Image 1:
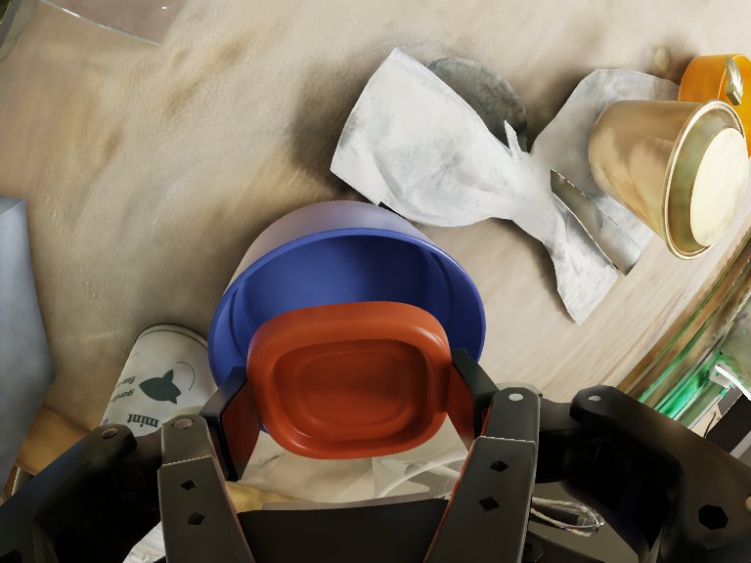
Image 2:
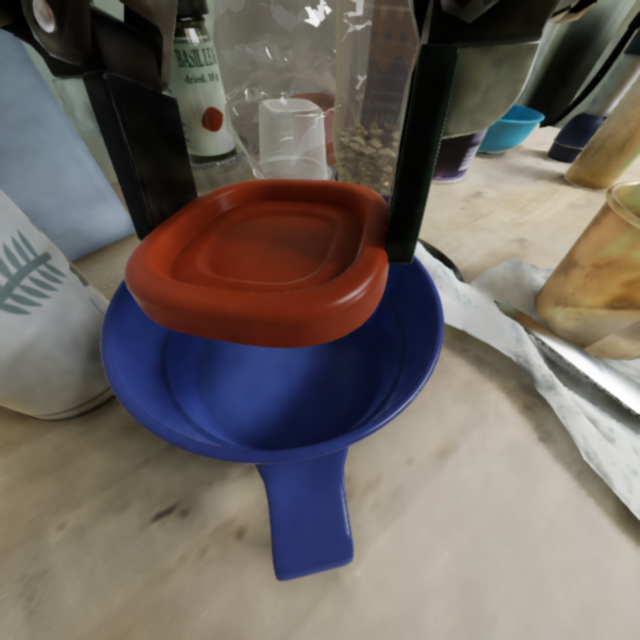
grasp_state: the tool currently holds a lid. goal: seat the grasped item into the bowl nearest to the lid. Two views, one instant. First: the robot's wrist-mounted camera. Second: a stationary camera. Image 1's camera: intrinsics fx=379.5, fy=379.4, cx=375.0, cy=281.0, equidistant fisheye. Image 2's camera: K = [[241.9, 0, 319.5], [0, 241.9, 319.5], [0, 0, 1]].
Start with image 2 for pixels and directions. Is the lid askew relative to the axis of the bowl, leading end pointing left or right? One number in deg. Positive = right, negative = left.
5
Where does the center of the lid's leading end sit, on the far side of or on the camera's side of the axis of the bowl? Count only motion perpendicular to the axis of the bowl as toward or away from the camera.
Far side
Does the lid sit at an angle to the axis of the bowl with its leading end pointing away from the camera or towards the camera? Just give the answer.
Towards
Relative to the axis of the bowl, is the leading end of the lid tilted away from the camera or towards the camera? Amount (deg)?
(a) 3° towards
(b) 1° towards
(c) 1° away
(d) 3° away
a
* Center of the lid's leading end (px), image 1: [351, 385]
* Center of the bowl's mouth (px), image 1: [352, 364]
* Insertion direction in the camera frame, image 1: [-0.19, -0.49, 0.85]
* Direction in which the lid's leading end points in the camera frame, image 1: [-0.08, -0.49, 0.87]
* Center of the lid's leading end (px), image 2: [274, 252]
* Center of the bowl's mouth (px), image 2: [282, 282]
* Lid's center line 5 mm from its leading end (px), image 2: [271, 237]
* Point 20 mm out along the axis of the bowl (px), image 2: [276, 228]
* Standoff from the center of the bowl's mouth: 11 mm
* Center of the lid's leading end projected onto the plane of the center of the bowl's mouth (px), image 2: [278, 280]
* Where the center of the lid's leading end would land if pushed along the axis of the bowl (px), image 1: [347, 363]
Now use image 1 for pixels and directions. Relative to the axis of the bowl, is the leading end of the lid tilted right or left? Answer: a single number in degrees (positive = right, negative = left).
6
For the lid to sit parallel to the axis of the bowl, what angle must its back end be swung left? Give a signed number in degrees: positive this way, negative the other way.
-6
